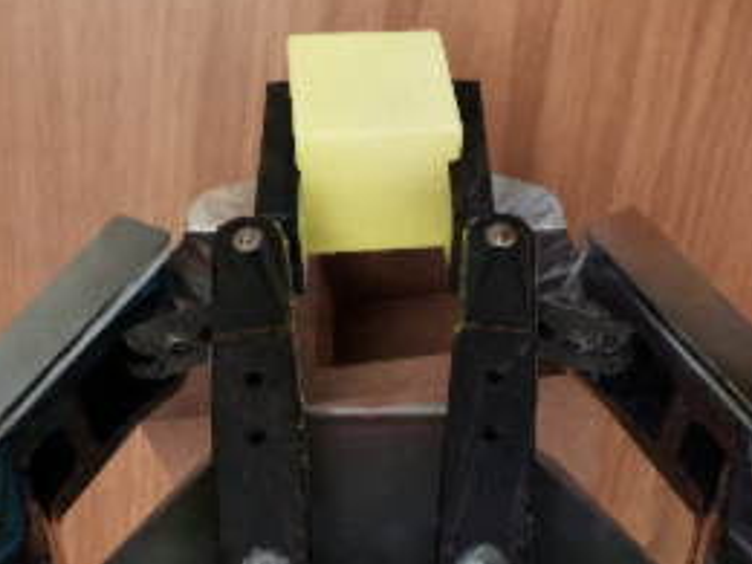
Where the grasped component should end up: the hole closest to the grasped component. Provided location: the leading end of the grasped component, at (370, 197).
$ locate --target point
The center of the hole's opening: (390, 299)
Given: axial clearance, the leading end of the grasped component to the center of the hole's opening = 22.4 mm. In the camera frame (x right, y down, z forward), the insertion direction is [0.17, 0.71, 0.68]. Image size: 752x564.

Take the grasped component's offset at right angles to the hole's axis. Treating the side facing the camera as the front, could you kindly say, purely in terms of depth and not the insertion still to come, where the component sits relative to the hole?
Behind it

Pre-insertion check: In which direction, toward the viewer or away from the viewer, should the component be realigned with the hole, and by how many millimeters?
Toward the viewer, 7.0 mm

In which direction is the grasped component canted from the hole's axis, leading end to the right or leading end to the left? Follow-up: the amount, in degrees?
Left, 11 degrees

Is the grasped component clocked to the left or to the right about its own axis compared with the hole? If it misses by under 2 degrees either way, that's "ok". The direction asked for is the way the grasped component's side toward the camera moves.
Right

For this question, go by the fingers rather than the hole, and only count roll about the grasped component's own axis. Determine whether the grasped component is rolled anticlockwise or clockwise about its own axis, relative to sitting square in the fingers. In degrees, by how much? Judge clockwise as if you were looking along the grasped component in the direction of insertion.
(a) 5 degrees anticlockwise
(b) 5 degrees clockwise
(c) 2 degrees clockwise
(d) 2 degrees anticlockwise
a

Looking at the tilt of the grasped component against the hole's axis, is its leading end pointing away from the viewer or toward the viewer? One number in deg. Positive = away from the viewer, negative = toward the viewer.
4

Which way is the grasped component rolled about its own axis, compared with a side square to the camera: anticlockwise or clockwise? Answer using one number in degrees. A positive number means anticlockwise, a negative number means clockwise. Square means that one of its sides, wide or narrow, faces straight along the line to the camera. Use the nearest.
6

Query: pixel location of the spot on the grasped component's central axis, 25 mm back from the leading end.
(373, 96)

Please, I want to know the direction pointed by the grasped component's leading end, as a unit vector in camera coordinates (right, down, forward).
[-0.03, 0.69, 0.72]

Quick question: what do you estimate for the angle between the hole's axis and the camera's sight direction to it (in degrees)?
44 degrees

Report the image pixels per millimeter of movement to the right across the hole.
4.8

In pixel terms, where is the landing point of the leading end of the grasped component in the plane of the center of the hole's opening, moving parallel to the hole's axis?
(389, 275)

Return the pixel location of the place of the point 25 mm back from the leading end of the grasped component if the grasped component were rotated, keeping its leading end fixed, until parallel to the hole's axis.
(346, 95)
